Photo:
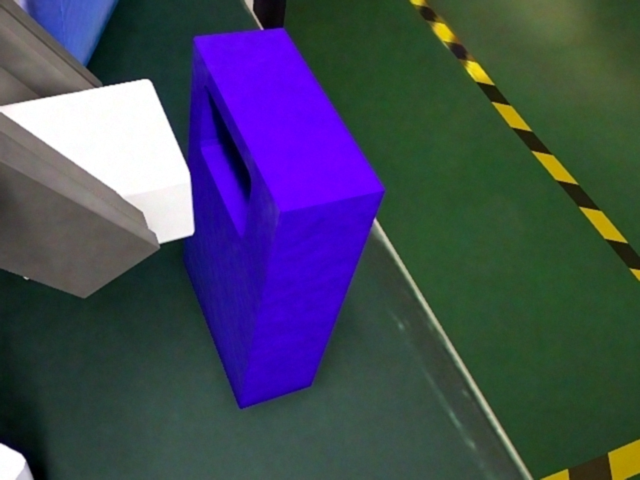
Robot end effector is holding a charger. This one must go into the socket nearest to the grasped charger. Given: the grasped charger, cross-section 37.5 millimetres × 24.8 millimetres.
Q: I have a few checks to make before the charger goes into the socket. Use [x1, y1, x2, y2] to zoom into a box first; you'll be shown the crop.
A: [0, 0, 360, 360]
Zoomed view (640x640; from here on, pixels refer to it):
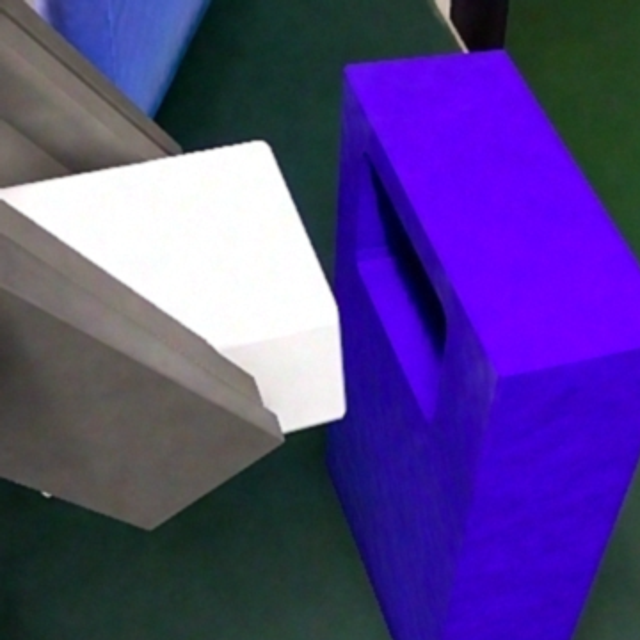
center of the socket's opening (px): (397, 287)
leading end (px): (306, 277)
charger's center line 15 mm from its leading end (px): (204, 301)
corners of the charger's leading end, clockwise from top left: (264, 131), (340, 309), (348, 424), (280, 252)
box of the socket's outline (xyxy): [355, 143, 448, 432]
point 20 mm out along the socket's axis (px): (268, 310)
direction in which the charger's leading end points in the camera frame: [0.91, -0.26, 0.31]
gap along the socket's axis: 14.0 mm
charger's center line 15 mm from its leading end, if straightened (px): (203, 295)
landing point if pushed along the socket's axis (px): (397, 262)
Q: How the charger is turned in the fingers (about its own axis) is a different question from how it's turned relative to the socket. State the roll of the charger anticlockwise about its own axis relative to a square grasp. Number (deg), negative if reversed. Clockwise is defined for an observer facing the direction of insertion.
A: 0
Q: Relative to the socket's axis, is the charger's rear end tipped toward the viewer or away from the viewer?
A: away
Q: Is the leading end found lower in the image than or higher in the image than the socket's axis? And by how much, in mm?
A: higher, 3.7 mm
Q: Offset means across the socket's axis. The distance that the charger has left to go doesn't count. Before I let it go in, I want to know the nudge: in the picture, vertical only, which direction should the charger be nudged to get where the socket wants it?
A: Down
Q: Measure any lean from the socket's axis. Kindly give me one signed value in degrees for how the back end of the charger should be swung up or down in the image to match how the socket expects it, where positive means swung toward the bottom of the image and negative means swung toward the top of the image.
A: -3°
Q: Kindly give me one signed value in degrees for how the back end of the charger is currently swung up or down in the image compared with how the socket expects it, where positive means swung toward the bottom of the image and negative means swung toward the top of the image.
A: +3°
